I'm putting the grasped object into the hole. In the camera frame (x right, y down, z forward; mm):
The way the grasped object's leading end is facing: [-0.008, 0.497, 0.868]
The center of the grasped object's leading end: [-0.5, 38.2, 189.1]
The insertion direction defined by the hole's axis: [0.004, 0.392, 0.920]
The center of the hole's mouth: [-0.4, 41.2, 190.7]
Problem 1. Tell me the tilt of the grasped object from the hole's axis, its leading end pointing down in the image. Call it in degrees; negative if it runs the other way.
7
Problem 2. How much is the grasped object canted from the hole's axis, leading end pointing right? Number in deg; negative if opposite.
-1
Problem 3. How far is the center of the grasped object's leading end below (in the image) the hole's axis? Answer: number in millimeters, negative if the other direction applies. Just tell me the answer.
-2
